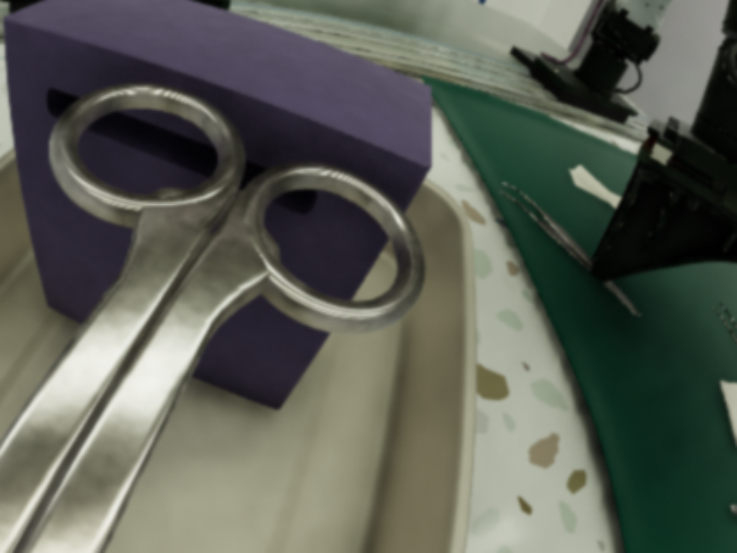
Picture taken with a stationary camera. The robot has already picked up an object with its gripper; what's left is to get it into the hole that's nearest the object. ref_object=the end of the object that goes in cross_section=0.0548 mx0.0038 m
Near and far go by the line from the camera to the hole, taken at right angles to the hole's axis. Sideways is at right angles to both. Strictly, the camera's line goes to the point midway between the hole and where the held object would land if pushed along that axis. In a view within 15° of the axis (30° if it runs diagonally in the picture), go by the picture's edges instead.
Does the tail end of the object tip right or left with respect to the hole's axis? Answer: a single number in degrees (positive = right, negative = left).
-1
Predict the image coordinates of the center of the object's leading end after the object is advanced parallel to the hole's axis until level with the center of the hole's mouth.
(279, 133)
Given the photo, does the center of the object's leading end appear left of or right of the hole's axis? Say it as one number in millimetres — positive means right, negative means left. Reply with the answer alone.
13.5
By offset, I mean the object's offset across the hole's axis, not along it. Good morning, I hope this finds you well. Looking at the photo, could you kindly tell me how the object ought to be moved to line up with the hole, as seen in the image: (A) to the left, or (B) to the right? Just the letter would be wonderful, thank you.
A
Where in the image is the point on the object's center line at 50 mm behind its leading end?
(87, 434)
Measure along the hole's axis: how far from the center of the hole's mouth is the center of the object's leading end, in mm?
2.5 mm
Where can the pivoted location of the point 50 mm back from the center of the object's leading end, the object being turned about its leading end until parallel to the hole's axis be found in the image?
(100, 440)
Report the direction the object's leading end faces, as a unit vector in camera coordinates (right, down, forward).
[0.28, -0.61, 0.74]
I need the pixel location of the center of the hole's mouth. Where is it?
(166, 145)
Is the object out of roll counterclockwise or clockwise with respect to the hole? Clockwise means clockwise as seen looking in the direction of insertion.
clockwise
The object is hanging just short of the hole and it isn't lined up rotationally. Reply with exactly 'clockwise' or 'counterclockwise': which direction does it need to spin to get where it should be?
counterclockwise
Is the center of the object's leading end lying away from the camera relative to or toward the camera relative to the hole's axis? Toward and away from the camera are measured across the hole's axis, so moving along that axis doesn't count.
toward
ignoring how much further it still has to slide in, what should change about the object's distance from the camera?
make it farther
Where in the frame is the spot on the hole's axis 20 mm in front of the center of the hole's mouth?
(105, 211)
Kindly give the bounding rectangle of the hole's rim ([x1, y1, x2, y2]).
[46, 85, 321, 217]
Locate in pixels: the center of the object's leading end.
(274, 140)
